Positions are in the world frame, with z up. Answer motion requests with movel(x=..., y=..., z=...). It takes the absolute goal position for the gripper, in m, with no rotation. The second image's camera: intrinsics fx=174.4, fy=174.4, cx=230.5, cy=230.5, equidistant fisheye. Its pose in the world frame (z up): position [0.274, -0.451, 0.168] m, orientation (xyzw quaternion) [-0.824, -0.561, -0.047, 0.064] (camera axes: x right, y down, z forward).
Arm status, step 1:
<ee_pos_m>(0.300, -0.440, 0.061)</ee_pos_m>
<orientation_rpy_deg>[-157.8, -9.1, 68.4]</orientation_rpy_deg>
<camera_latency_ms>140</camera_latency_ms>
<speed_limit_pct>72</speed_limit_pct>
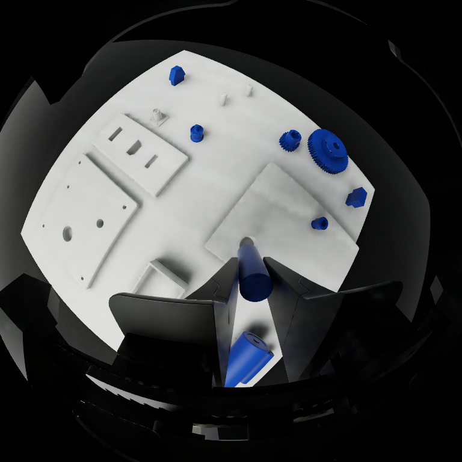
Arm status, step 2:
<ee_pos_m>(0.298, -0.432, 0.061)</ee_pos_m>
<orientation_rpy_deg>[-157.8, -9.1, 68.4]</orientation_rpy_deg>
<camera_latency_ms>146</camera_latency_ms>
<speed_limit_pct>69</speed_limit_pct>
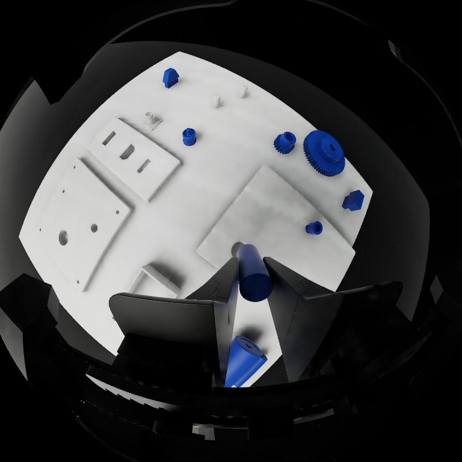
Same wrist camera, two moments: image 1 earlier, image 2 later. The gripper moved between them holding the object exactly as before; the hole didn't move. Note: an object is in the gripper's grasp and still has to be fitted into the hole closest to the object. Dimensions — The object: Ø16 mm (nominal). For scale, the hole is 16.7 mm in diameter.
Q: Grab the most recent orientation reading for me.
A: [-157.8, -9.1, 68.4]

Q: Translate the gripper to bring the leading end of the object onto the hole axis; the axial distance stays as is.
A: movel(x=0.297, y=-0.432, z=0.061)

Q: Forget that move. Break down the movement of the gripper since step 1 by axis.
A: (-0.002, 0.008, 0.000)

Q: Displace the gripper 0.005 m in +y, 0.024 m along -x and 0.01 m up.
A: movel(x=0.274, y=-0.427, z=0.071)
